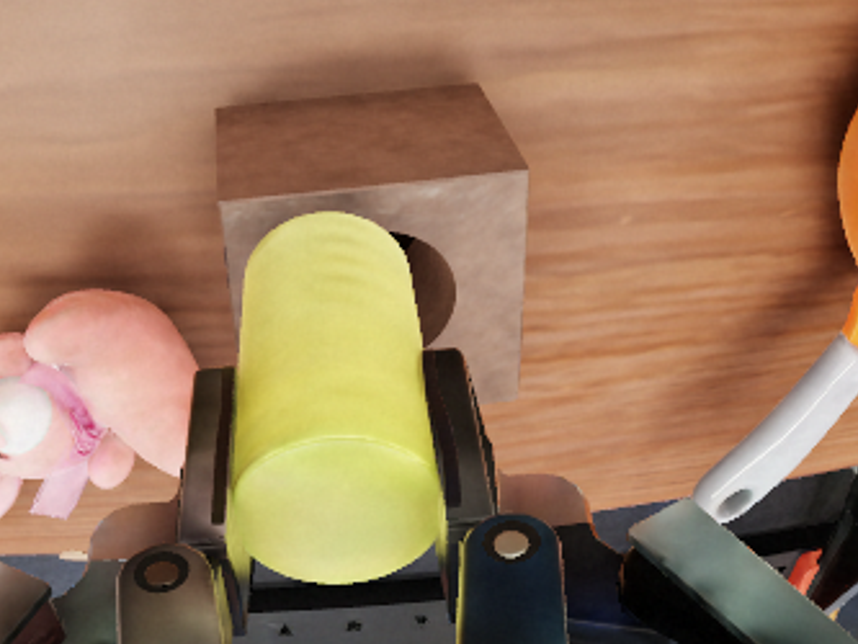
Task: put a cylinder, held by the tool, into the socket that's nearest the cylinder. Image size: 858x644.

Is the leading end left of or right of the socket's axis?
Left
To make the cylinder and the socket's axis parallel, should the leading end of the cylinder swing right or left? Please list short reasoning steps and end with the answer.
Leading end at x=327, y=281
50 mm back along its center line: x=337, y=477
If it were straight, that would be at x=363, y=473
The difference has a component of 26.9 px left
At about 7.07 px/mm, that's 26.9 / 7.07 = 3.8 mm
Its rear end leans asin(3.8 / 50) = 4° that way, so its leading end points right
So: Left
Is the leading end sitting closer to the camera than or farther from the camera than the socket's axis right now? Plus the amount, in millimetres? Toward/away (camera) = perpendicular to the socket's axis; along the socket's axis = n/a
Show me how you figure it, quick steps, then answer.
Leading end at x=327, y=281, socket at x=375, y=302
Gap along the axis ≈ 9.2 mm
Pushed straight in, it lands at x=322, y=255
Its miss has a component of 57.9 px closer to the camera
Scale that way ≈ 4.33 px/mm
Offset = 57.9 / 4.33 = 13.4 mm
So: 13.4 mm closer
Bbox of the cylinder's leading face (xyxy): [245, 210, 409, 347]
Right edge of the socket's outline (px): x=455, y=283
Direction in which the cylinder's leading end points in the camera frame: [0.00, -0.46, 0.89]
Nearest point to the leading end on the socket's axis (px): x=382, y=330
